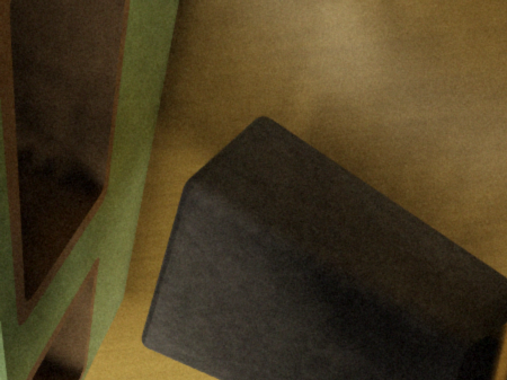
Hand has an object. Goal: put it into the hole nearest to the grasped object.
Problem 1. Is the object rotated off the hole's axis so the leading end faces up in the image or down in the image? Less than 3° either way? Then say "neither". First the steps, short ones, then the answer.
Leading end at (195, 232)
50 mm back along its center line: (394, 339)
If it were straight, that would be at (398, 306)
The difference has a component of 30.1 px down in the image
At about 3.84 px/mm, that's 30.1 / 3.84 = 7.8 mm
Its back end leans asin(7.8 / 50) = 9° that way, so its leading end points up in the image
=> up

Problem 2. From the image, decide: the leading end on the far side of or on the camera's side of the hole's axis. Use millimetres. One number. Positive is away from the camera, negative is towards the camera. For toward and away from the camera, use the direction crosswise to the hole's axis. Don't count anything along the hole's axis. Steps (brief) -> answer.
Leading end at (195, 232), hole at (75, 127)
Gap along the axis ≈ 18.5 mm
Pushed straight in, it lands at (90, 194)
Its miss has a component of 35.0 px away from the camera
Scale that way ≈ 1.74 px/mm
Offset = 35.0 / 1.74 = 20.1 mm
=> 20.1

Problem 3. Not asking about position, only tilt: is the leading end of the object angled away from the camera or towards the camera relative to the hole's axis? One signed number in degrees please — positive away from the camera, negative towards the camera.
9

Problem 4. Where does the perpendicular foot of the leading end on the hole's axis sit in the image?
(207, 183)
